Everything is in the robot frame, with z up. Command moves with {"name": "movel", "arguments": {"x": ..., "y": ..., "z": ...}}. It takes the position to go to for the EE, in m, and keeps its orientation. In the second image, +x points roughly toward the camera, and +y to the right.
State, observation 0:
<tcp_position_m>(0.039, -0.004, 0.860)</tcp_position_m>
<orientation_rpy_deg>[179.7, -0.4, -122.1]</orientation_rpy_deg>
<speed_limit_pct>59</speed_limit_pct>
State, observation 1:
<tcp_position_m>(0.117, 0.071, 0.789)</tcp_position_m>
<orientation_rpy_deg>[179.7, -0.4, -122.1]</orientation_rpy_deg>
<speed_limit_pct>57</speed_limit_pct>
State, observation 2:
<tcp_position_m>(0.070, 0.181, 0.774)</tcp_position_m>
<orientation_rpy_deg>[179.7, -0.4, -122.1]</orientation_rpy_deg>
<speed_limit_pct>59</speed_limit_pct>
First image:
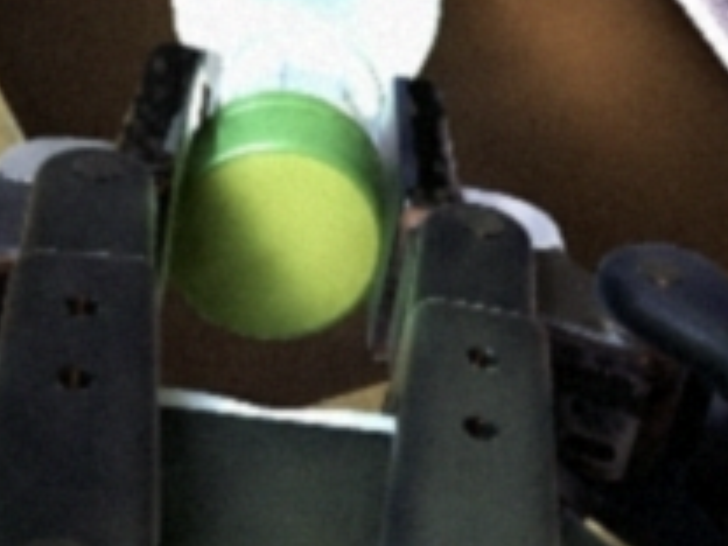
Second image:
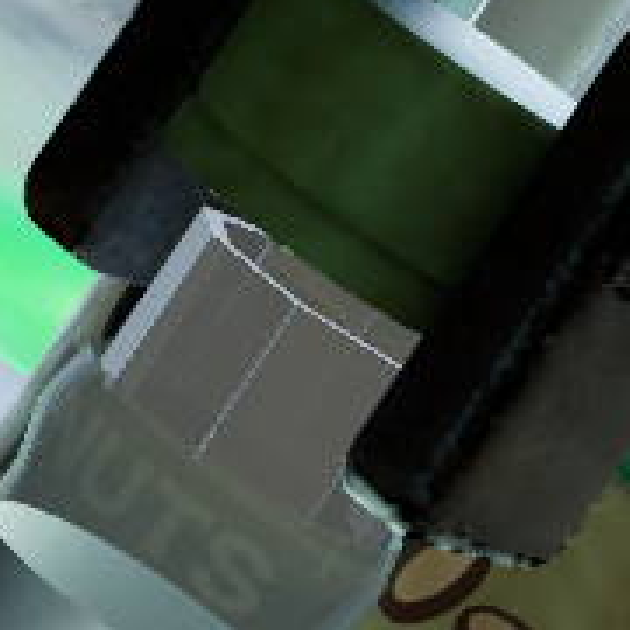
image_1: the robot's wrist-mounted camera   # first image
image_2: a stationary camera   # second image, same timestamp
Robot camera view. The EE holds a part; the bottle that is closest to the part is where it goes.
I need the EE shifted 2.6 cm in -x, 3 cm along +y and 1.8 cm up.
{"name": "movel", "arguments": {"x": 0.044, "y": 0.211, "z": 0.792}}

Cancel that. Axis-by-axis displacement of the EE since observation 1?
(-0.047, 0.110, -0.015)

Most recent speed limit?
59%
